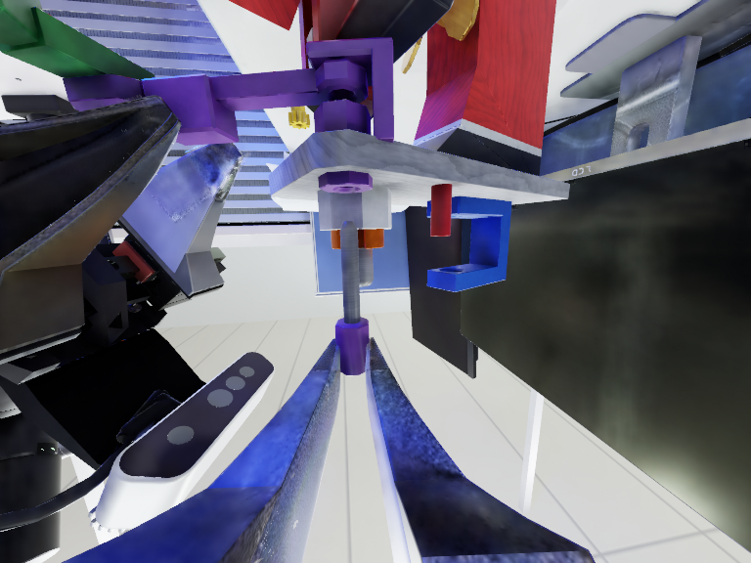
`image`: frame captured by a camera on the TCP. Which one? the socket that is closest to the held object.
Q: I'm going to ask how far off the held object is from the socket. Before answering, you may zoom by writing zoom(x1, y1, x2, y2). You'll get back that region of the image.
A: zoom(300, 170, 450, 320)
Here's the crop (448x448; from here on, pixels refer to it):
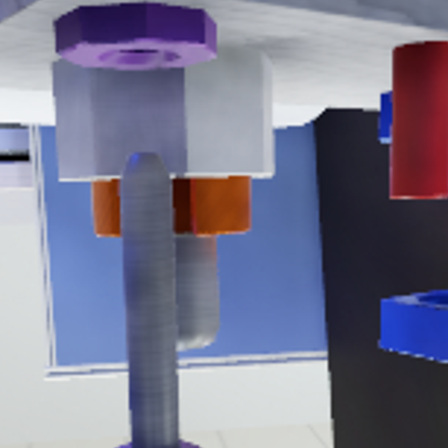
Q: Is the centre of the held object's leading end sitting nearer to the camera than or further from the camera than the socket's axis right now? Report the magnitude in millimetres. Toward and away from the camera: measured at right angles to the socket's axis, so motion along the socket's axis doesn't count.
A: Further, 5.5 mm
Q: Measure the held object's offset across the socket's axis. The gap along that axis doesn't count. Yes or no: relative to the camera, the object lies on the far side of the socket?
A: Yes
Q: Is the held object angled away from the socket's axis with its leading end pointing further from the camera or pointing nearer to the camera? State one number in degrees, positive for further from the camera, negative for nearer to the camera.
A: 0
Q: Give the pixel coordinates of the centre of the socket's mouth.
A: [138, 57]
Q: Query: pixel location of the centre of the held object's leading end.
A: [144, 152]
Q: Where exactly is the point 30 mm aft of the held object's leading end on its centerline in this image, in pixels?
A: [153, 374]
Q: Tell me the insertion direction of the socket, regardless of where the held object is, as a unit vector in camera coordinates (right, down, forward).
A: [-0.03, -0.98, -0.20]
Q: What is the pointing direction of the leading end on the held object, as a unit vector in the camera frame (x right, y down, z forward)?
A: [-0.02, -0.98, -0.19]
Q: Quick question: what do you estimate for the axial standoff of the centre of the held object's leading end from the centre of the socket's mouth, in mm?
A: 11.0 mm
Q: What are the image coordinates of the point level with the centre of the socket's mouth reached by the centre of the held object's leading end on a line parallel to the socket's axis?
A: [140, 64]
